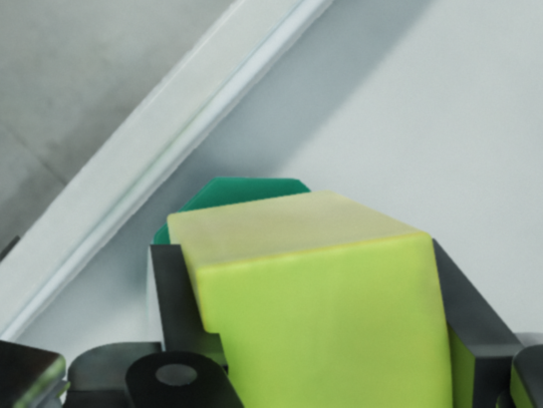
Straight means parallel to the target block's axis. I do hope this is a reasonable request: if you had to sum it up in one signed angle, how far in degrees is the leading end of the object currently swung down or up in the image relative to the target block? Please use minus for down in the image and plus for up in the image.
+11.3°
